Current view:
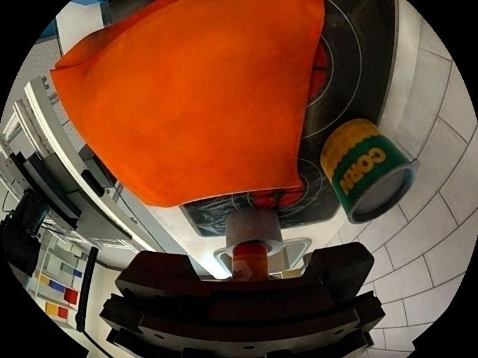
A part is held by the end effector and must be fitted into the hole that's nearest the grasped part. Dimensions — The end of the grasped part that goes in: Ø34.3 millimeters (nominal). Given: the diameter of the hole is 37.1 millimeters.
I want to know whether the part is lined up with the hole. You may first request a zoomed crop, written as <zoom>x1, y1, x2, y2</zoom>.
<zoom>190, 200, 290, 300</zoom>
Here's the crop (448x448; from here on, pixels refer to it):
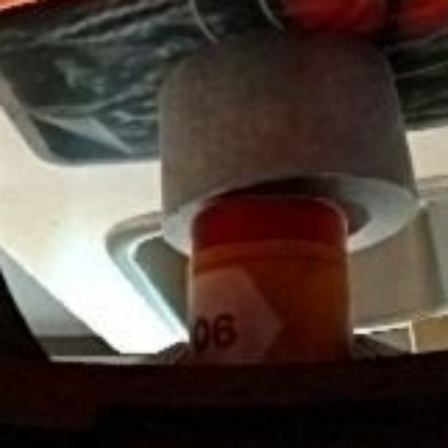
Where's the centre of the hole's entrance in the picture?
(292, 227)
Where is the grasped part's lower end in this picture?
(268, 217)
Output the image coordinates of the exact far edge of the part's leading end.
(271, 240)
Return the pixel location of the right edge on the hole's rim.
(371, 217)
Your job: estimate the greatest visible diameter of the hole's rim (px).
158 px
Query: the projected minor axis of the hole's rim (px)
52 px
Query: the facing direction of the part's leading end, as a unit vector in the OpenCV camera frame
[0.00, -0.73, 0.68]
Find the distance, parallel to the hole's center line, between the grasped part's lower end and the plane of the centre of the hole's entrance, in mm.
1.5 mm
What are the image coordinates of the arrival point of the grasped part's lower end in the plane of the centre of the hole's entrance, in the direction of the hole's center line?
(267, 211)
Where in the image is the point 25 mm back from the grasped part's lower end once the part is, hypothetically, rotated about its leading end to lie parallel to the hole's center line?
(278, 326)
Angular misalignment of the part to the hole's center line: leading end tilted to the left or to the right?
right
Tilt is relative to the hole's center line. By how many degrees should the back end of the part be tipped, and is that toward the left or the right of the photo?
4°, toward the right.
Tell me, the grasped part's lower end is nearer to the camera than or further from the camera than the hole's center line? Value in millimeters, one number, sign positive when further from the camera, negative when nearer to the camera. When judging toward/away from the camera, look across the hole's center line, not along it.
-12.6
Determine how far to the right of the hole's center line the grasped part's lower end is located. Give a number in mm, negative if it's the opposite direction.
-5.2
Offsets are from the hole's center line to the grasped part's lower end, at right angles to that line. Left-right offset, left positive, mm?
5.2 mm
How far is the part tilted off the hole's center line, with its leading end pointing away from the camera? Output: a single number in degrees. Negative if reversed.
-1
